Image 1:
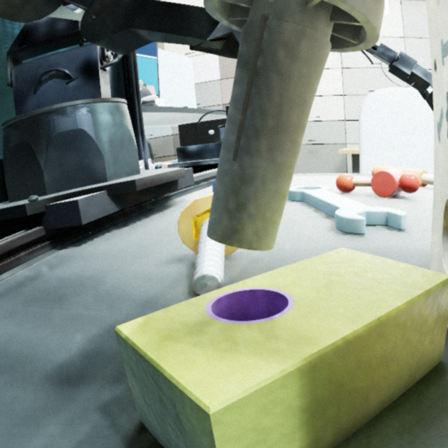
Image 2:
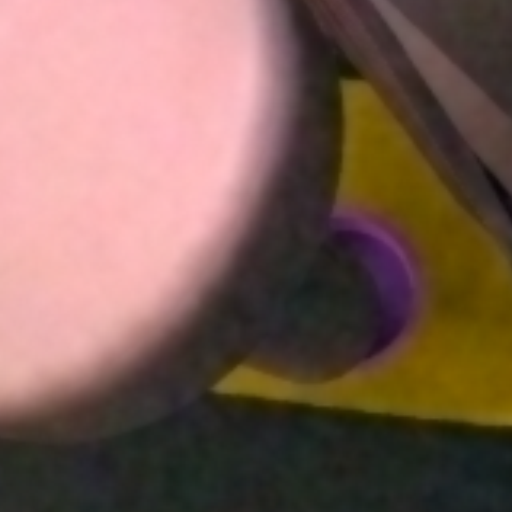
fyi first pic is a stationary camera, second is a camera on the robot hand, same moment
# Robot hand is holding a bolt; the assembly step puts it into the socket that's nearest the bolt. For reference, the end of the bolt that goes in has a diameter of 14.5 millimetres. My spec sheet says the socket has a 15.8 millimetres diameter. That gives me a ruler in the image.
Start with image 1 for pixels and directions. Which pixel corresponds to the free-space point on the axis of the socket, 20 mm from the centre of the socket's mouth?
[240, 206]
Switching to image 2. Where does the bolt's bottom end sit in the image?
[313, 314]
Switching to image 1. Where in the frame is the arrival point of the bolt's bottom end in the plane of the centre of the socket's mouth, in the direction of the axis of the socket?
[245, 297]
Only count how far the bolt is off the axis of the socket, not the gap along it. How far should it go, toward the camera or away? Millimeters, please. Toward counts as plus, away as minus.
+3.5 mm
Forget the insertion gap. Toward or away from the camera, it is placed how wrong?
Too far away from the camera
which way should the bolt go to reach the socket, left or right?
right
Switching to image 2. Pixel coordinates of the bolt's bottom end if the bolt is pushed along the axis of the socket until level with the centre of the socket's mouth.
[322, 318]
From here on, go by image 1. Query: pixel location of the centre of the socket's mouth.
[249, 303]
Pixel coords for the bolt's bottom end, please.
[240, 241]
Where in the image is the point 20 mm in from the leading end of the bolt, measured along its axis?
[261, 143]
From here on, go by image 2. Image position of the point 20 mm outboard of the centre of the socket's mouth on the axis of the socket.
[326, 277]
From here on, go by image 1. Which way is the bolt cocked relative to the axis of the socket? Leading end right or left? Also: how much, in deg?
17° left
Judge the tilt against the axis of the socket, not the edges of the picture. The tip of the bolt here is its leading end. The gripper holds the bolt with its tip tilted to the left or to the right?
The tip is tilted to the left.
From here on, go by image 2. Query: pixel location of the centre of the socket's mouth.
[339, 290]
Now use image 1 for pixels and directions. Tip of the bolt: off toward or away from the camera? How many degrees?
Toward, 2°
